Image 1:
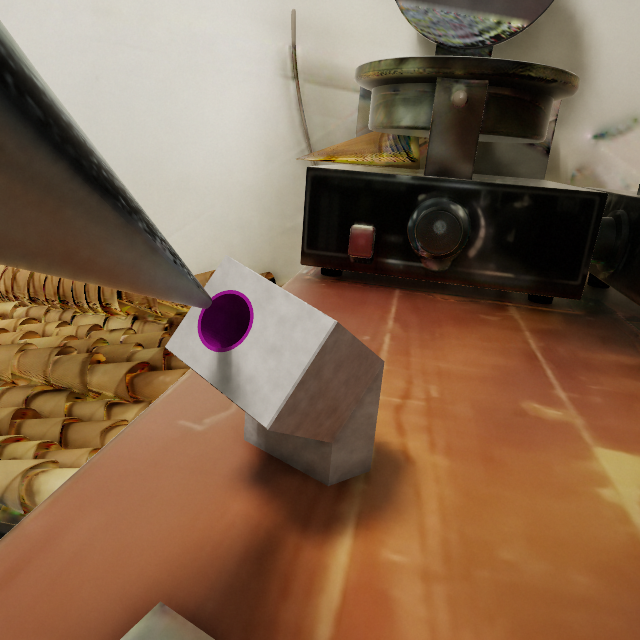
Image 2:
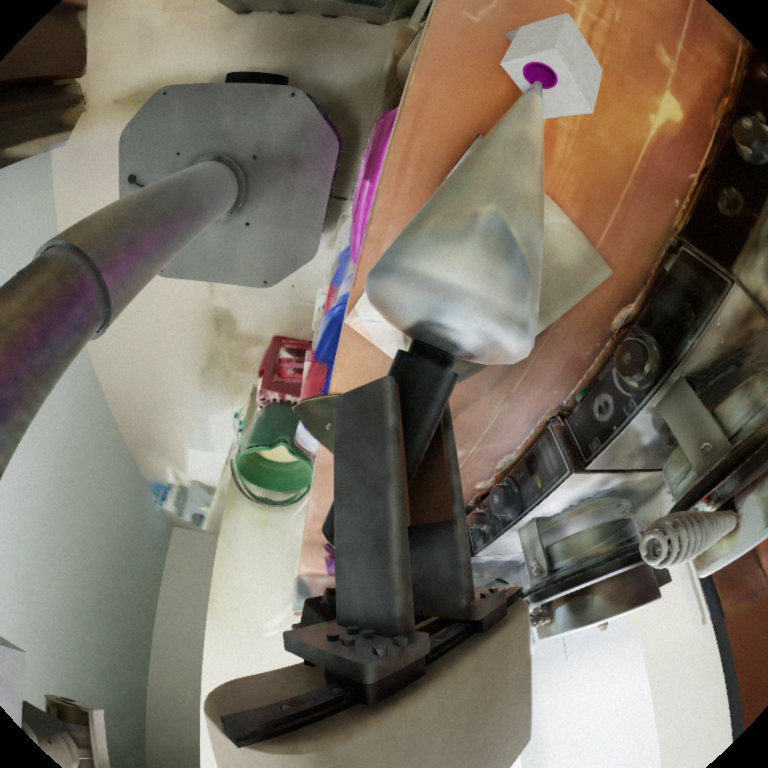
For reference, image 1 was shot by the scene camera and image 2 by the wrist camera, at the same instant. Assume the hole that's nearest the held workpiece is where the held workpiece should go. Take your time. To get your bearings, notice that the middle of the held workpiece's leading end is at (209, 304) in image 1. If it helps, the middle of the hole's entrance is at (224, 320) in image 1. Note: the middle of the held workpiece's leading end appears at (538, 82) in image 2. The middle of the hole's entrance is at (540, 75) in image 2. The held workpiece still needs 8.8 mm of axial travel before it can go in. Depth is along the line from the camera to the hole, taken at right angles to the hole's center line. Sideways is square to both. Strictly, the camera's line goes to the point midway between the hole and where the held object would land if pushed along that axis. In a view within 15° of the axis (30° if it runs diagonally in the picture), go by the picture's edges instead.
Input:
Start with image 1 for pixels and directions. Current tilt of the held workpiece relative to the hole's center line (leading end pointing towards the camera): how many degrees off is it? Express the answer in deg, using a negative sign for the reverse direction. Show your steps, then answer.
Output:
If it were straight, the held workpiece would be seen about 39° from end-on
It's seen about 39° from end-on
Its tail end leans 39 - 39 = 0°
Final answer: 0

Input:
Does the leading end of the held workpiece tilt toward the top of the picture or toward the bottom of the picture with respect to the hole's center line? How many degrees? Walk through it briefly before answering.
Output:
Leading end at (209, 304)
50 mm back along its center line: (72, 218)
If it were straight, that would be at (67, 225)
The difference has a component of 8.7 px toward the top of the picture
At about 5.07 px/mm, that's 8.7 / 5.07 = 1.7 mm
Its tail end leans asin(1.7 / 50) = 2° that way, so its leading end points toward the bottom of the picture
Final answer: down, 2 deg

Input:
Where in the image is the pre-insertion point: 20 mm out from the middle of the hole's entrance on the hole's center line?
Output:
(184, 299)

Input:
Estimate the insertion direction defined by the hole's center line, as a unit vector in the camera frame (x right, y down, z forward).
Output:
[0.37, 0.29, 0.88]

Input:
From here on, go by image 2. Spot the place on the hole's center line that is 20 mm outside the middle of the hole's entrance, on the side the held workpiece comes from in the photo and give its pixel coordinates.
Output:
(532, 95)

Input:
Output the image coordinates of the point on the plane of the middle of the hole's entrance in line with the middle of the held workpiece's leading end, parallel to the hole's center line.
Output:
(542, 73)

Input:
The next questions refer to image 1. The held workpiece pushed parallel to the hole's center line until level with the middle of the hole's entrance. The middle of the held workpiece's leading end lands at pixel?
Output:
(226, 313)
